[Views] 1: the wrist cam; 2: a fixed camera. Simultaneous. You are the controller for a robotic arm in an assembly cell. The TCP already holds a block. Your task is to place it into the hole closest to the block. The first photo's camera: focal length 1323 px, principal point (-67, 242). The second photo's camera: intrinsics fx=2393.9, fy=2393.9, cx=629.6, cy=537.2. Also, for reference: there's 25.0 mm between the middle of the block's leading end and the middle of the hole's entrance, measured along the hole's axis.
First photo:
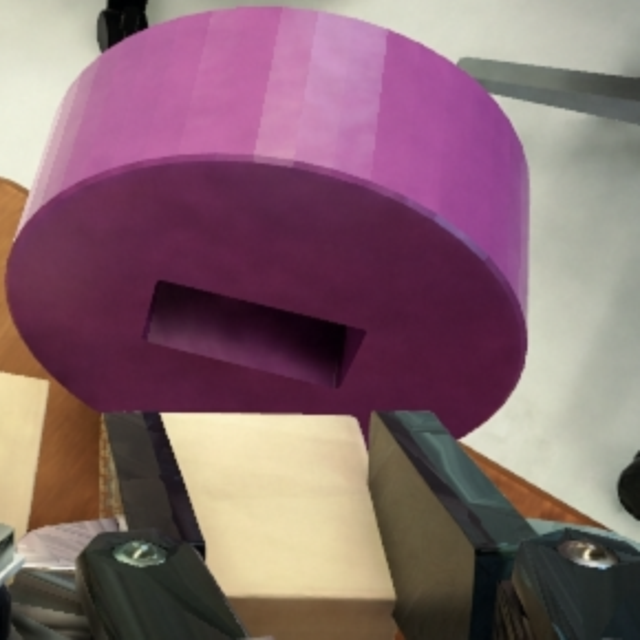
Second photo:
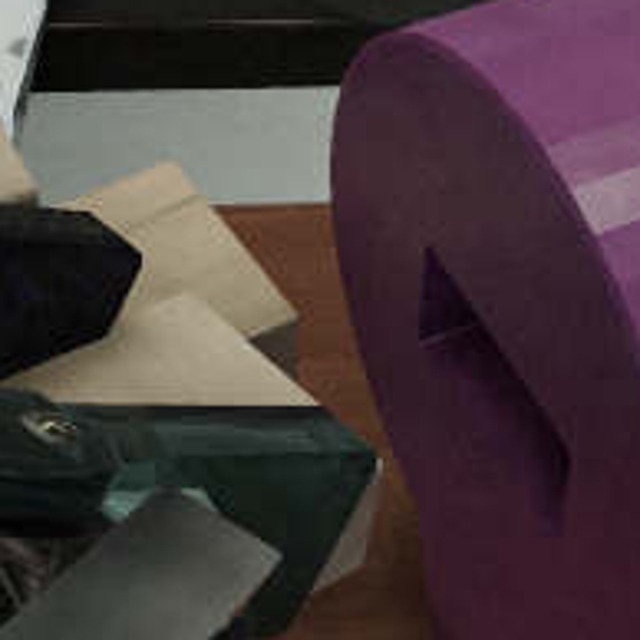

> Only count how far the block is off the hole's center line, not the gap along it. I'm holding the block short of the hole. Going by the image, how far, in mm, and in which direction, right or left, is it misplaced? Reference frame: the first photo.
1 mm, right
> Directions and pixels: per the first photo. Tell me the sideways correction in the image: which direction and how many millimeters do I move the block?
Left, 1 mm
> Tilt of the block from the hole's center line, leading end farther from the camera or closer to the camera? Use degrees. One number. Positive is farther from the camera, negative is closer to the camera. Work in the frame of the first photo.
9
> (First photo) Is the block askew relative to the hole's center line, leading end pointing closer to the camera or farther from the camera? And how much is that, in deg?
Farther, 9°
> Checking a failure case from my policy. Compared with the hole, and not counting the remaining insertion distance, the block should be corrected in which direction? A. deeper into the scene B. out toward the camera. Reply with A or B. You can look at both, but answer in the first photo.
A
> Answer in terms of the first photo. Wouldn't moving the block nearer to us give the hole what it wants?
No
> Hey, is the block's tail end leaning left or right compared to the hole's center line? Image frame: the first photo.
Right
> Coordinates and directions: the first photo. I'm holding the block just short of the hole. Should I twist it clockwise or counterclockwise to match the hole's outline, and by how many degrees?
Clockwise, 4 degrees.
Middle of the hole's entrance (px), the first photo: (249, 335)
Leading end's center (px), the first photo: (237, 446)
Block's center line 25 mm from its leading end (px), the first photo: (266, 603)
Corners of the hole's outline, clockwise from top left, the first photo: (157, 279), (368, 330), (338, 389), (141, 340)
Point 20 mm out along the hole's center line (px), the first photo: (230, 445)
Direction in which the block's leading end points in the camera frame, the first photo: [0.03, -0.66, 0.75]
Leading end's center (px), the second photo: (278, 425)
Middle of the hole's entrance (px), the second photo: (491, 393)
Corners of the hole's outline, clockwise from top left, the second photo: (426, 240), (572, 453), (556, 547), (418, 340)
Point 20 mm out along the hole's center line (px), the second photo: (321, 457)
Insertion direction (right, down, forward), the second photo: [0.85, -0.35, 0.39]
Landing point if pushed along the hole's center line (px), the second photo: (498, 345)
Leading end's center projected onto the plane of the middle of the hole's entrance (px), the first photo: (261, 305)
